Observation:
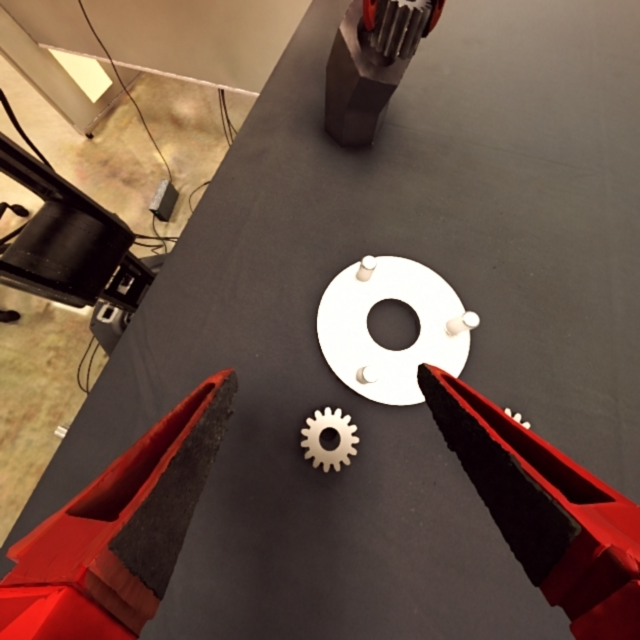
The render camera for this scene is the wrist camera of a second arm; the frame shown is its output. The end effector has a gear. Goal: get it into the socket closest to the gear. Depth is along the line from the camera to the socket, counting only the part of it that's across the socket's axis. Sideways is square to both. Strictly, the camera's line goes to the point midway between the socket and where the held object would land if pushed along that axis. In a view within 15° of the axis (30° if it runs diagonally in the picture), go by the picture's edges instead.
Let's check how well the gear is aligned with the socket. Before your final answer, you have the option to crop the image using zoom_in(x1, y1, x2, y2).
zoom_in(300, 0, 480, 180)
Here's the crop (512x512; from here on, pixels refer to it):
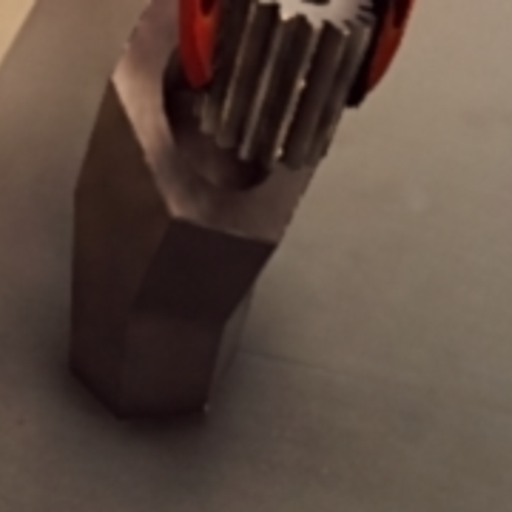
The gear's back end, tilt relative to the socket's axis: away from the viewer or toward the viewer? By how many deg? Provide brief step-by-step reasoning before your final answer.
If it were straight, the gear would be seen about 54° from end-on
It's seen about 73° from end-on
Its back end leans 73 - 54 = 19° away from the viewer, so its leading end points toward the viewer
Answer: away, 19°
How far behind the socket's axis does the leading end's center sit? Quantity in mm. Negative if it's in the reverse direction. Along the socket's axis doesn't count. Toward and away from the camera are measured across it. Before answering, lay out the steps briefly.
Leading end at [260, 131], socket at [224, 113]
Gap along the axis ≈ 11.8 mm
Pushed straight in, it lands at [238, 172]
Its miss has a component of 33.8 px toward the viewer
Scale that way ≈ 2.9 px/mm
Offset = 33.8 / 2.9 = 11.7 mm
Answer: -11.7
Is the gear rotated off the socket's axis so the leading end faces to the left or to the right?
right
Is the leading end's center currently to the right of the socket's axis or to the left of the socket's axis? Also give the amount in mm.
right, 12.0 mm
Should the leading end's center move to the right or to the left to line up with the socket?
left
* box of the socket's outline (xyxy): [162, 32, 283, 190]
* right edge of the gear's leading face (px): [324, 158]
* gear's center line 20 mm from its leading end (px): [293, 22]
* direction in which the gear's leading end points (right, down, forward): [-0.15, 0.33, 0.93]
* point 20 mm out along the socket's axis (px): [262, 33]
